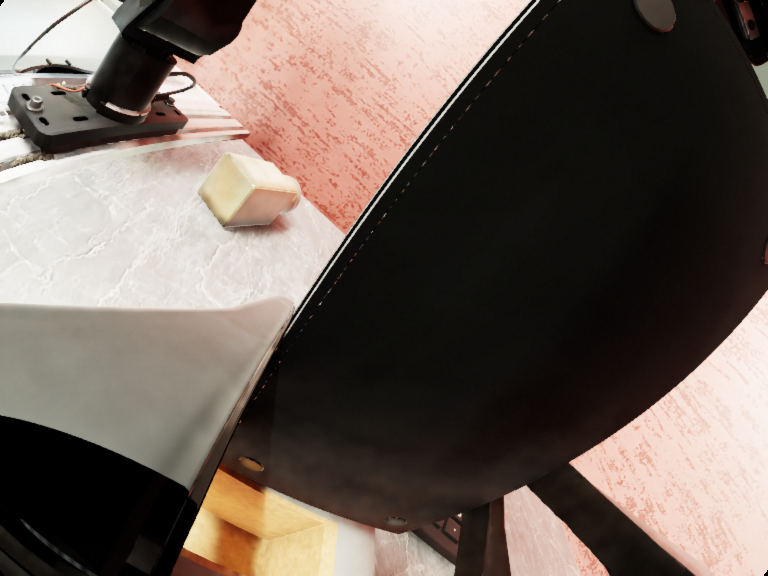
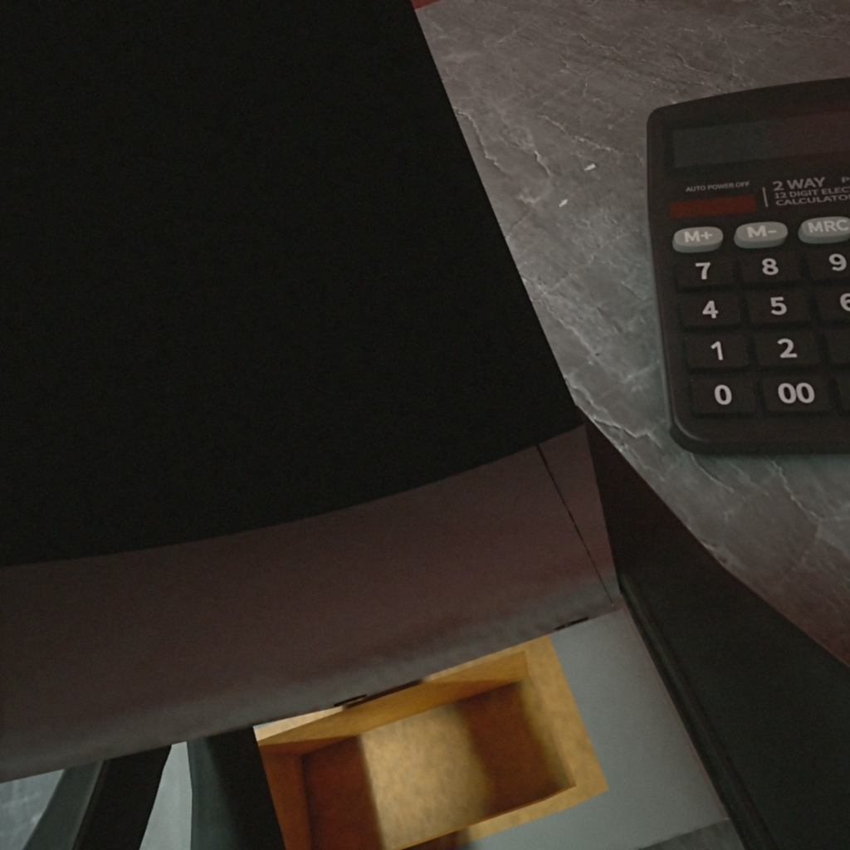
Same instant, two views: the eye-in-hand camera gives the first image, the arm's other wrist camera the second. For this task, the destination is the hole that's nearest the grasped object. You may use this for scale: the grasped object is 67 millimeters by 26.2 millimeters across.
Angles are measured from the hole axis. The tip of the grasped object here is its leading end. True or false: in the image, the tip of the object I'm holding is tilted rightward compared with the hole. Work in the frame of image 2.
True
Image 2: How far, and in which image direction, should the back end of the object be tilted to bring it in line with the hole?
9° to the right
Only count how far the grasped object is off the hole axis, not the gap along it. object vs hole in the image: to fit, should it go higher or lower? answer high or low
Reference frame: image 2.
low
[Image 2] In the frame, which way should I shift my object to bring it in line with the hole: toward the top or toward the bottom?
bottom
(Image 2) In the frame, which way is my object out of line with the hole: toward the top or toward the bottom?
top
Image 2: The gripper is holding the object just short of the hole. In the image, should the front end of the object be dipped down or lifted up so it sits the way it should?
down
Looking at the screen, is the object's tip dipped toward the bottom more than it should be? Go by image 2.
No
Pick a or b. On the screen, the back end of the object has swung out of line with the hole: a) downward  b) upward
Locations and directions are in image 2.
a
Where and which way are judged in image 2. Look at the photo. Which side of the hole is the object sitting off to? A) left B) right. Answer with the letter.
B
